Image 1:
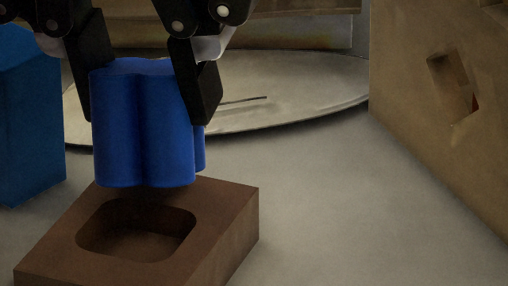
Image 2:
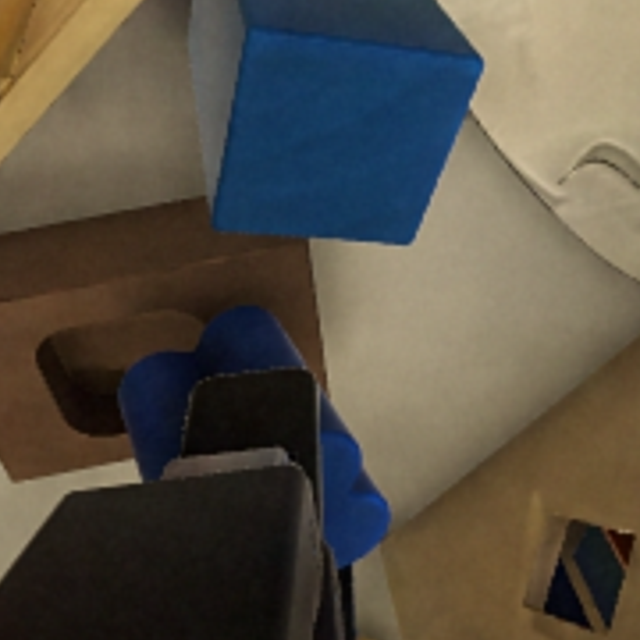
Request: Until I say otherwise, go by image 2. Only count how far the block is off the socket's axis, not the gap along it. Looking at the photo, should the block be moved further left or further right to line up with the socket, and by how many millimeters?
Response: Further left, 18.0 mm
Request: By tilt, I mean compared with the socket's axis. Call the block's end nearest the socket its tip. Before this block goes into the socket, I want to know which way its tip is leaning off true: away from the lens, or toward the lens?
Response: Away from the lens
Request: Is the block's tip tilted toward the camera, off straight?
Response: No.
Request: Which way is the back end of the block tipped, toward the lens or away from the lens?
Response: Toward the lens
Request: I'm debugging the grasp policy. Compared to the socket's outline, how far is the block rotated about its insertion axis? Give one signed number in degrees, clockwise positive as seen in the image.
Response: -12°
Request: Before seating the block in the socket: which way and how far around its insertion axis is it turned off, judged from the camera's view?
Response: counterclockwise 12°
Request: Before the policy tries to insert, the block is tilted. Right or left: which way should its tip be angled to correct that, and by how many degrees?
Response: Right, 13 degrees
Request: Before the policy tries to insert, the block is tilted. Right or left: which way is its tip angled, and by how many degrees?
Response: Left, 13 degrees
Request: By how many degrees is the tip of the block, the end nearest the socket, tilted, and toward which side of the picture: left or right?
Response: 13° to the left
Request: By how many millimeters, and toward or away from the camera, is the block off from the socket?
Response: 5.7 mm toward the camera.
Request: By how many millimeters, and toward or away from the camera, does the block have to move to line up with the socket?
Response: 5.7 mm away from the camera.
